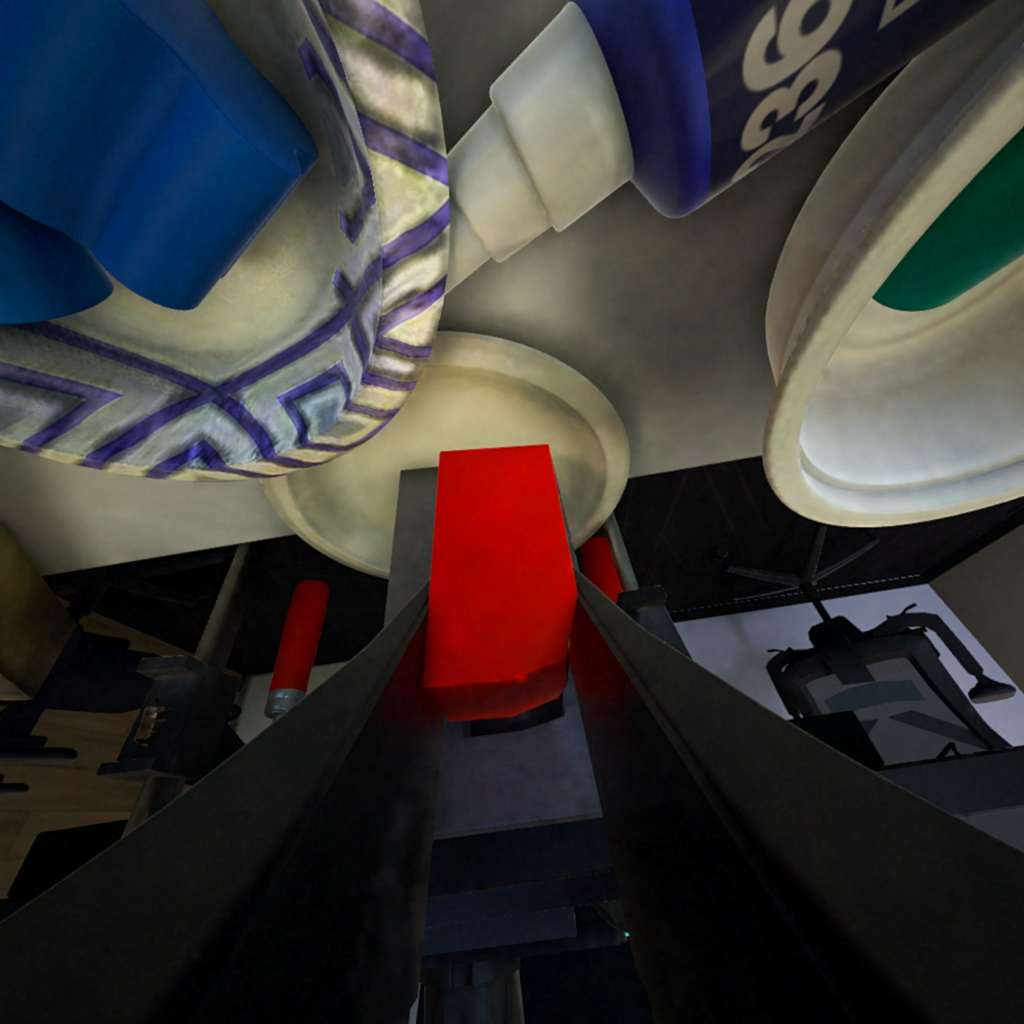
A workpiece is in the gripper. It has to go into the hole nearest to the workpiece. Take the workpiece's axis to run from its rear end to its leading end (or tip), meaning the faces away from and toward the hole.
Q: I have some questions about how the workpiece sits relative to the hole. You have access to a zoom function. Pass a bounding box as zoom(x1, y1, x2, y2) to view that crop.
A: zoom(300, 410, 700, 810)
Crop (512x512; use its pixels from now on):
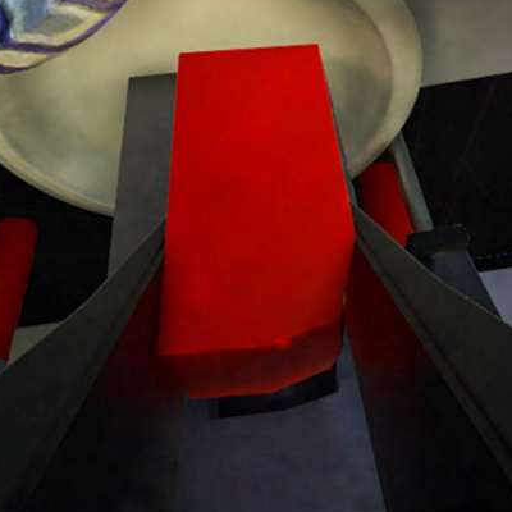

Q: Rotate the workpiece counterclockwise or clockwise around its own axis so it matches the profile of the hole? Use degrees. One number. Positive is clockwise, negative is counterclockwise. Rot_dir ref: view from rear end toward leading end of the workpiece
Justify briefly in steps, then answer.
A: Across its leading end, its midline runs from (195, 246) to (330, 235)
Matched to the hole, that would run from (195, 248) to (329, 233)
So it's rolled about 2° clockwise
Answer: -2

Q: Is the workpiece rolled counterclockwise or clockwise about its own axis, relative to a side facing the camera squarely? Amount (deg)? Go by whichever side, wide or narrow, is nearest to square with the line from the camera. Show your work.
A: Across its leading end, its midline runs from (195, 246) to (330, 235)
Square to the camera, that would run from (195, 248) to (329, 233)
So it's rolled about 2° clockwise
Answer: 2 degrees clockwise

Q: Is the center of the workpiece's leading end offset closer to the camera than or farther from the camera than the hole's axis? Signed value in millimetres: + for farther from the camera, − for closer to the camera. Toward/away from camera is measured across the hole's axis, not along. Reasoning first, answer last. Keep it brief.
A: Leading end at (262, 240), hole at (268, 273)
Gap along the axis ≈ 22.0 mm
Pushed straight in, it lands at (268, 280)
Its miss has a component of 7.2 px closer to the camera
Scale that way ≈ 3.85 px/mm
Offset = 7.2 / 3.85 = 1.9 mm
Answer: -1.9

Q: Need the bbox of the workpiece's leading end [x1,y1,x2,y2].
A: [191, 130, 339, 397]

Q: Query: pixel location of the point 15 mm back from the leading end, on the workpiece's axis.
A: (259, 205)

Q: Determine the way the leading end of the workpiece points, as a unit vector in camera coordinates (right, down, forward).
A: [0.03, 0.63, 0.78]

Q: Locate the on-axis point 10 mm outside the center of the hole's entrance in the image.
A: (266, 256)

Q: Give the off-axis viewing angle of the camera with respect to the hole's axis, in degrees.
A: 23

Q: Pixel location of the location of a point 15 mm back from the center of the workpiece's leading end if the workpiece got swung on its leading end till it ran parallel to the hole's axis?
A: (258, 205)

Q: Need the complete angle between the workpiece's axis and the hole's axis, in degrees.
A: 1
